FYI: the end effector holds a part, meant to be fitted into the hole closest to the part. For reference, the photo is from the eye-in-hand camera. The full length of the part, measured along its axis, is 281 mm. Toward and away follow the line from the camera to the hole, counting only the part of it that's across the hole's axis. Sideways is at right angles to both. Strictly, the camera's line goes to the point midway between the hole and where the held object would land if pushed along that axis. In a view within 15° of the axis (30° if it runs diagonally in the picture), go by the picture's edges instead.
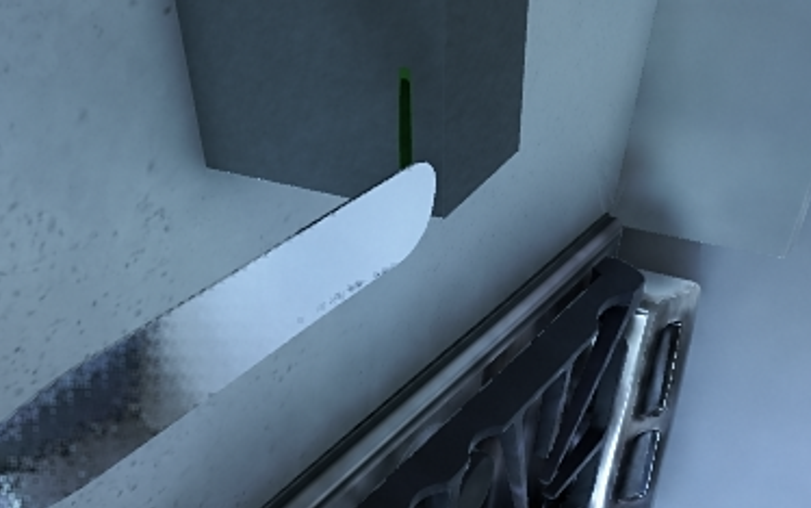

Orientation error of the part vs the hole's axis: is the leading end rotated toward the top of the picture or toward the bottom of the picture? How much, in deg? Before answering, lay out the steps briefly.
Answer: Leading end at [432, 197]
50 mm back along its center line: [297, 286]
If it were straight, that would be at [311, 305]
The difference has a component of 23.4 px toward the top of the picture
At about 4.65 px/mm, that's 23.4 / 4.65 = 5.0 mm
Its tail end leans asin(5.0 / 50) = 6° that way, so its leading end points toward the bottom of the picture
Answer: 6 degrees down
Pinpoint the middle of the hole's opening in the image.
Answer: [405, 133]
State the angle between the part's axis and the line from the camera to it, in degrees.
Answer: 40
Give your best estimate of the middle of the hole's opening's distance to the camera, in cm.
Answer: 21.5 cm
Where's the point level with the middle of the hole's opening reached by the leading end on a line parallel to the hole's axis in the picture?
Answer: [455, 177]
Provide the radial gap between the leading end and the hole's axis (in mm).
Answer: 16.7
